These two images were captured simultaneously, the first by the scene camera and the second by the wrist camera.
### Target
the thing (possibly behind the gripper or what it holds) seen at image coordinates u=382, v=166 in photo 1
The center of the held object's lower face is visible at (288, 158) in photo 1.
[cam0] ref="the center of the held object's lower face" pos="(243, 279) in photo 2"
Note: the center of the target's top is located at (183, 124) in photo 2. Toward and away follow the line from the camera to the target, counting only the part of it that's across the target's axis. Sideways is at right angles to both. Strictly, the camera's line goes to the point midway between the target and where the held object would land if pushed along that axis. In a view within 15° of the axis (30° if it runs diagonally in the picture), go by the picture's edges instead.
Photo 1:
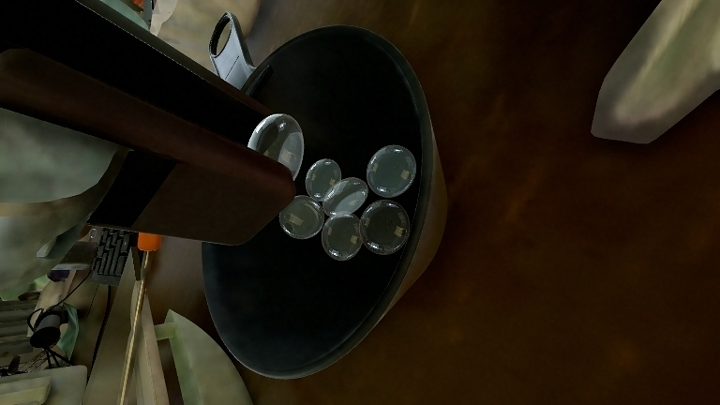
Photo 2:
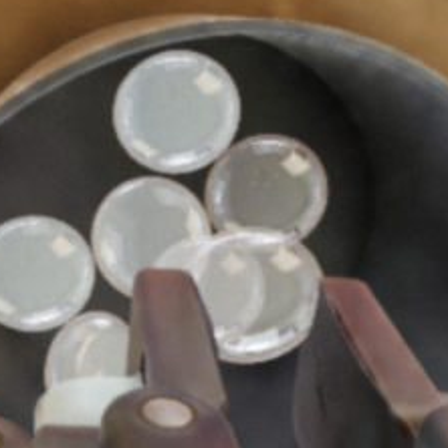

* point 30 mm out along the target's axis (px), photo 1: (317, 128)
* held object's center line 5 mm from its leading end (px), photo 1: (268, 153)
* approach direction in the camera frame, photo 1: [0.60, 0.19, 0.78]
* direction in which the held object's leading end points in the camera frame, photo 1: [0.73, 0.14, 0.67]
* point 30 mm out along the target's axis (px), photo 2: (224, 203)
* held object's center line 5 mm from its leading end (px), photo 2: (248, 303)
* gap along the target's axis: 0.033 m
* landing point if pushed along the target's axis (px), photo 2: (196, 184)
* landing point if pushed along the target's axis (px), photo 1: (366, 190)

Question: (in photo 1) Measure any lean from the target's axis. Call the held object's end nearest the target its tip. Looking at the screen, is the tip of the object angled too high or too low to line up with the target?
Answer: Too high

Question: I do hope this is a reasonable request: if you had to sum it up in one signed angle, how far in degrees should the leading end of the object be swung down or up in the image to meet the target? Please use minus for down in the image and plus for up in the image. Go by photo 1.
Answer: -6.7°

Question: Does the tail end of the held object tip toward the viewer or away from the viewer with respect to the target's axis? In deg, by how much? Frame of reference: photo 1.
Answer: away, 7.9°

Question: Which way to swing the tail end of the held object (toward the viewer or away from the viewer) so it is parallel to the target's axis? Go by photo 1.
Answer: toward

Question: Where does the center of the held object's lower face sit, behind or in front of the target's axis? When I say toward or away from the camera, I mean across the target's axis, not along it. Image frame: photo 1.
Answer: behind

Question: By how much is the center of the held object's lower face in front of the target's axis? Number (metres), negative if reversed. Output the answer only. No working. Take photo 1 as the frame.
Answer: -0.002

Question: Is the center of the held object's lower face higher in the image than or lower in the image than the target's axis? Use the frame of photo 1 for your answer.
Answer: lower

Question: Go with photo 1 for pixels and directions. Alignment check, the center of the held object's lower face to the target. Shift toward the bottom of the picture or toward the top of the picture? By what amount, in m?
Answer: up, 0.010 m
